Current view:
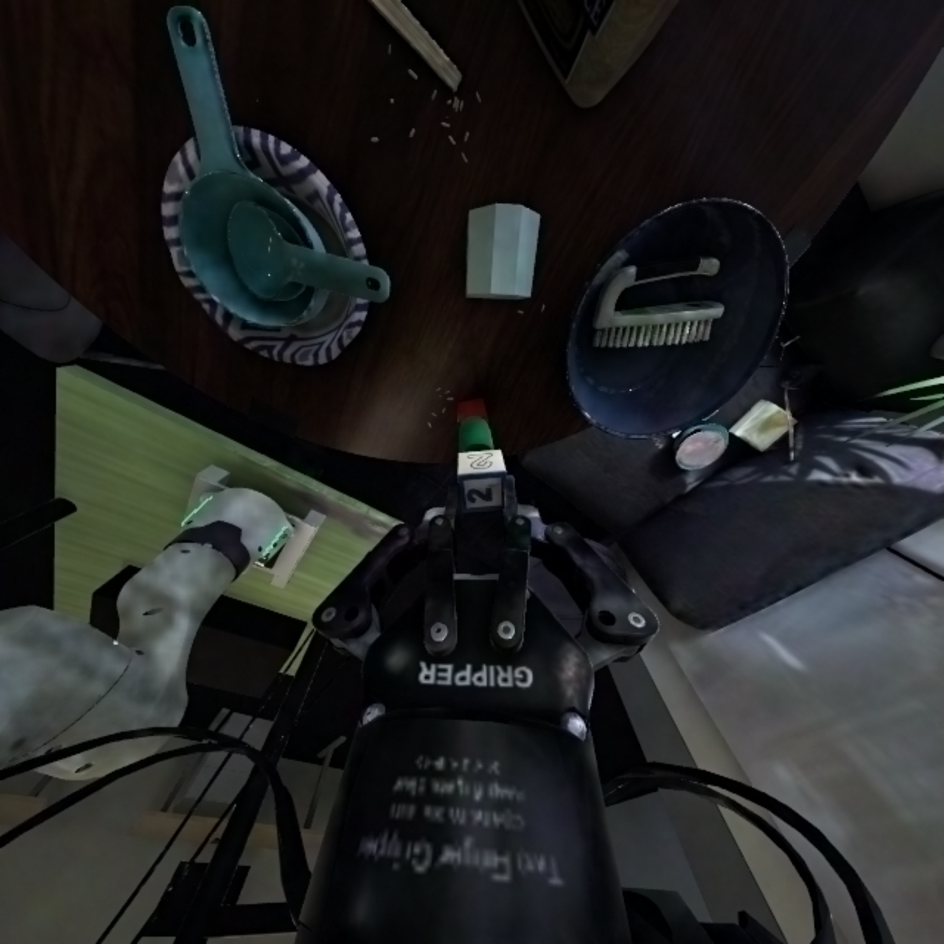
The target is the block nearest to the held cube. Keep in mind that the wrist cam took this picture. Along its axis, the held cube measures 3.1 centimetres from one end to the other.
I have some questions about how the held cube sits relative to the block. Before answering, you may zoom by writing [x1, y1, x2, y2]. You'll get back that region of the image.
[410, 410, 560, 560]
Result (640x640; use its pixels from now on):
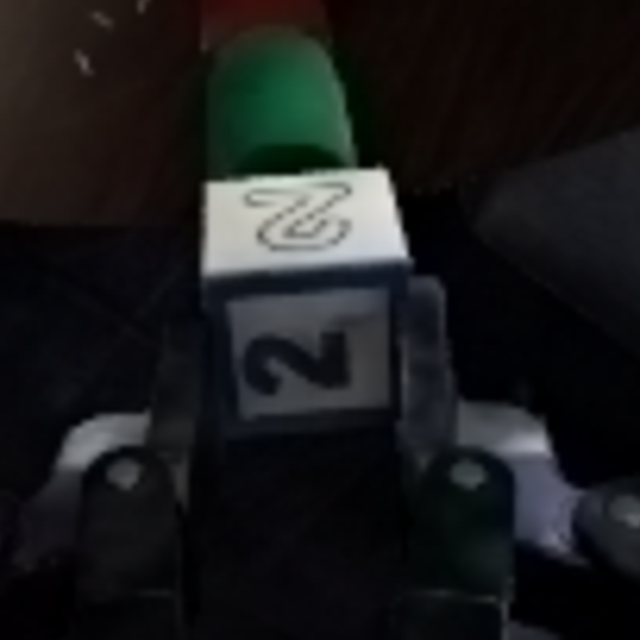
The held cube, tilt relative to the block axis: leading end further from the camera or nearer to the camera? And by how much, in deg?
Nearer, 1°
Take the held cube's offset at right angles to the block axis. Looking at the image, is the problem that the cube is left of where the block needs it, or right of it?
It's right of it.
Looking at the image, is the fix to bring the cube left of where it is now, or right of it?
The fix is to bring it left.
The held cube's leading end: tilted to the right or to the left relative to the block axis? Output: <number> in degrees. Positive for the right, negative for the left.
1
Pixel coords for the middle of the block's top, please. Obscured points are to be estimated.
[287, 212]
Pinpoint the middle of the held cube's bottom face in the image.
[301, 251]
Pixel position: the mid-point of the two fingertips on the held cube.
[312, 329]
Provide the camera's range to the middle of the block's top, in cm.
21.9 cm
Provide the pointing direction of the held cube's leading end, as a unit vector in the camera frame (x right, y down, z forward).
[-0.02, -0.51, 0.86]
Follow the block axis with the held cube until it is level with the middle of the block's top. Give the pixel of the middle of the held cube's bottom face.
[297, 219]
